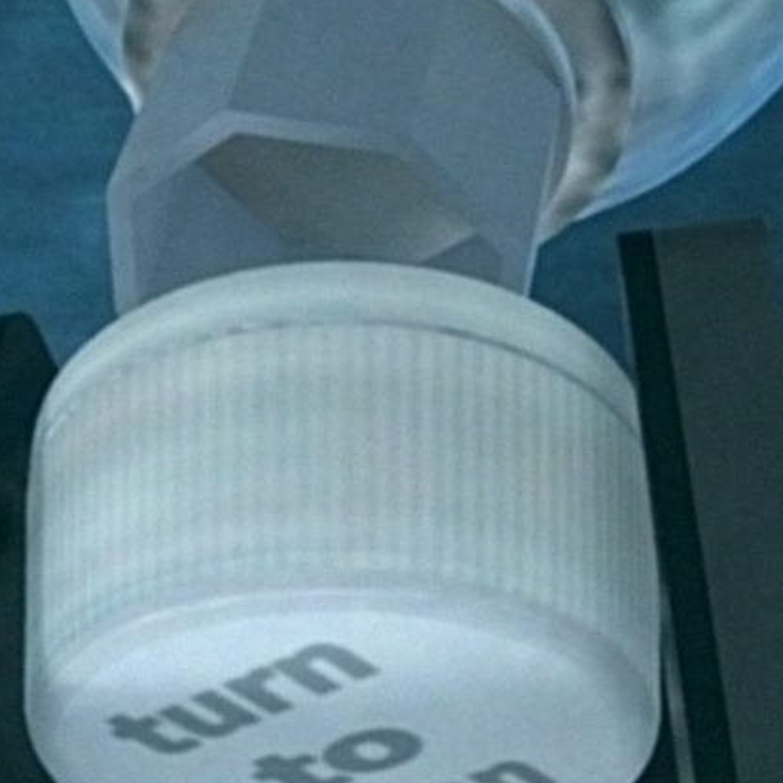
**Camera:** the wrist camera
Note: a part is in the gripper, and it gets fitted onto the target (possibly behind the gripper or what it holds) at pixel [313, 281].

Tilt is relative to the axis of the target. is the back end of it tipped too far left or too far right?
right
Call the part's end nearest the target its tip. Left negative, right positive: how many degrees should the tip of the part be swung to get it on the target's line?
12°
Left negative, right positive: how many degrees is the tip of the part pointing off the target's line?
-12°
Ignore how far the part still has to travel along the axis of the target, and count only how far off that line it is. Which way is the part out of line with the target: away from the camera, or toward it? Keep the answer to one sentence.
It is out of line toward the camera.
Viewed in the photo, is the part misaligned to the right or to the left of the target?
Right
